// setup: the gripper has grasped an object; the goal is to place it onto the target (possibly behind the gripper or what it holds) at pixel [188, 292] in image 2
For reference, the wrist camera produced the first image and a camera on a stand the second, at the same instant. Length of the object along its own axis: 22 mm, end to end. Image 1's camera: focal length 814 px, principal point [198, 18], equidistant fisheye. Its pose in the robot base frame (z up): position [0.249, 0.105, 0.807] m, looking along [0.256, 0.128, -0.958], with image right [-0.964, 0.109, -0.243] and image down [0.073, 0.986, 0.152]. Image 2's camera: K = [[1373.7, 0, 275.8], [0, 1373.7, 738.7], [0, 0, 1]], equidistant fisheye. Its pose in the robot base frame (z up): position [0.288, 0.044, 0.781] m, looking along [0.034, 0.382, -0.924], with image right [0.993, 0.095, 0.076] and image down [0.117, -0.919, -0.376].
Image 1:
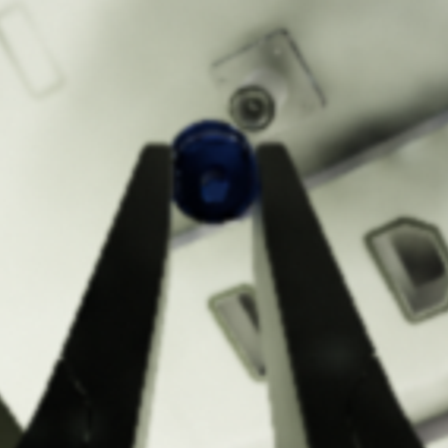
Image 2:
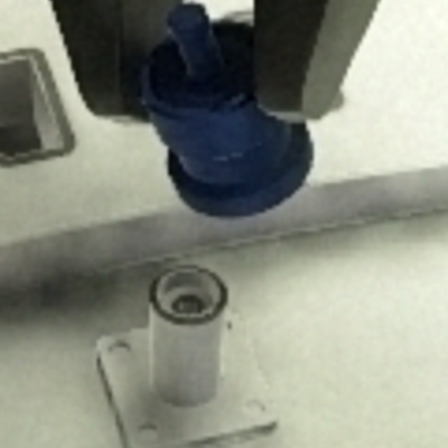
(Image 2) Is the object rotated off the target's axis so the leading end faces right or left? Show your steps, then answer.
Leading end at [243, 165]
20 mm back along its center line: [190, 26]
If it were straight, that would be at [256, 9]
The difference has a component of 64.6 px left
At about 11.39 px/mm, that's 64.6 / 11.39 = 5.7 mm
Its rear end leans asin(5.7 / 20) = 17° that way, so its leading end points right
Answer: right
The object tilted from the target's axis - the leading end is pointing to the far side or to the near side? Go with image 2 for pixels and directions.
far side
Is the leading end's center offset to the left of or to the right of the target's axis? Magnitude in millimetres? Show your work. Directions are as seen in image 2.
Leading end at [243, 165], target at [188, 292]
Gap along the axis ≈ 15.1 mm
Pushed straight on, it lands at [235, 264]
Its miss has a component of 45.4 px right
Scale that way ≈ 9.38 px/mm
Offset = 45.4 / 9.38 = 4.8 mm
Answer: right, 4.8 mm
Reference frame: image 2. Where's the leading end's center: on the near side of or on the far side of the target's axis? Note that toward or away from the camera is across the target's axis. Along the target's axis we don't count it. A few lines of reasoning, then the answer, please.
Image 2: leading end at [243, 165], target at [188, 292]
Image 1: leading end at [210, 162], target at [251, 109]
Let g be the gap along the axis, d the offset away from image 2's camera, and s the offset to the right in image 2
s ≈ 4.8 mm
In image 2 it looks 13.1 mm out along the axis: 0.65 g + 0.76 d - 0.02 s = 13.1
In image 1 it looks -0.4 mm across the axis (right is positive): 0.69 d - 0.72 s = -0.4
Solving: g = 15.1 mm, d = 4.4 mm
Answer: far side
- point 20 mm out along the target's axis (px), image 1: [228, 142]
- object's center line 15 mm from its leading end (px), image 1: [214, 181]
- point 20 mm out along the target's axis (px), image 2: [193, 157]
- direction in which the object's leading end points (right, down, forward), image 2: [0.21, 0.28, 0.94]
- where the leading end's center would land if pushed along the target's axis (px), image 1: [229, 136]
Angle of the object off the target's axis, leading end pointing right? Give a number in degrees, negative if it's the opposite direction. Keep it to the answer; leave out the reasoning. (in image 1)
-15
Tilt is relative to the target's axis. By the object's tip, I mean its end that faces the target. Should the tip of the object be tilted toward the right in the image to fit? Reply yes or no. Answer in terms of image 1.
yes
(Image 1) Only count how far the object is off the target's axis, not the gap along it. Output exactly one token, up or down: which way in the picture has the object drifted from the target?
down
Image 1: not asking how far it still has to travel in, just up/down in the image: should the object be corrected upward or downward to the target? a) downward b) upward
b
